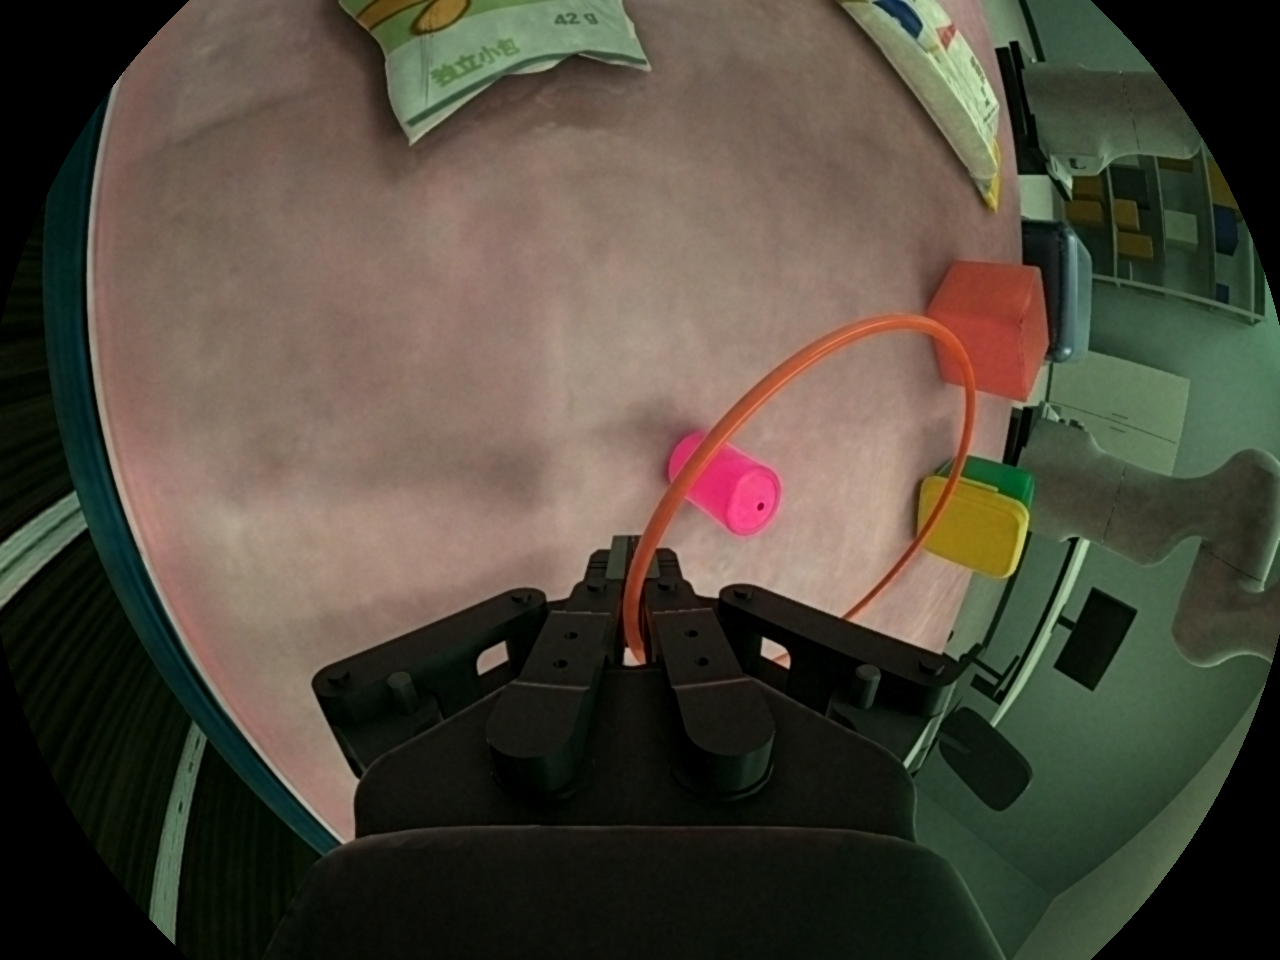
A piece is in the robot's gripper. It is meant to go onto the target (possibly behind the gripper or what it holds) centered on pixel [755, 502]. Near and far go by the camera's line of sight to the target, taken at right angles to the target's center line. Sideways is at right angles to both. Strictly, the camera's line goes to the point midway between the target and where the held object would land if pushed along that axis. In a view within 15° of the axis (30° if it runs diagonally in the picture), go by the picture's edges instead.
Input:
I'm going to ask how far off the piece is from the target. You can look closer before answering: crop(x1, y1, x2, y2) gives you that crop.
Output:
crop(500, 200, 1080, 780)
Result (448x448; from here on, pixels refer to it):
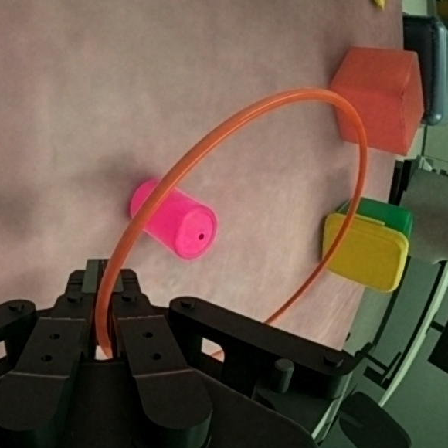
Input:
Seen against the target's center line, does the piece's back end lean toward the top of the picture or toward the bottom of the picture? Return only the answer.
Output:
down
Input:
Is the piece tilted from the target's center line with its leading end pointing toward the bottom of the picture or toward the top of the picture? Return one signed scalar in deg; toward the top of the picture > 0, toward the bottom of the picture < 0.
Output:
+14
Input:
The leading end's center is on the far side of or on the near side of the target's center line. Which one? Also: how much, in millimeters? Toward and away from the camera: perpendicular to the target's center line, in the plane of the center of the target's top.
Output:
2.0 mm to the far side
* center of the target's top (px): (197, 234)
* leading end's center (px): (257, 258)
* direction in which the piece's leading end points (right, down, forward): [-0.39, -0.55, 0.74]
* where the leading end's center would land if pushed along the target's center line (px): (202, 229)
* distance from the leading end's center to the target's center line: 4.0 mm
